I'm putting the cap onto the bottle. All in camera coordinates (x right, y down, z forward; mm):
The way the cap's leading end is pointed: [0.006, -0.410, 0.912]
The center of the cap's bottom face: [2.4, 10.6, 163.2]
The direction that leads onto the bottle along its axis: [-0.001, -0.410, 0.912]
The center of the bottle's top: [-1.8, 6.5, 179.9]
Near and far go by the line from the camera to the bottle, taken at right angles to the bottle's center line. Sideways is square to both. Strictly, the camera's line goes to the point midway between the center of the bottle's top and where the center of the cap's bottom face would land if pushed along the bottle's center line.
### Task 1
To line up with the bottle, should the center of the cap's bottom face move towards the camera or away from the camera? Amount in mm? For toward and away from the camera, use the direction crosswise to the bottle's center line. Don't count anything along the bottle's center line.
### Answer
3 mm away
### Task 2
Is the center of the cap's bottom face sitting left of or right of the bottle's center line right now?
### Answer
Right
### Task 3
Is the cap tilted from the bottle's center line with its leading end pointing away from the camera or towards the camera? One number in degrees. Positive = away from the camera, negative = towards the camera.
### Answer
0
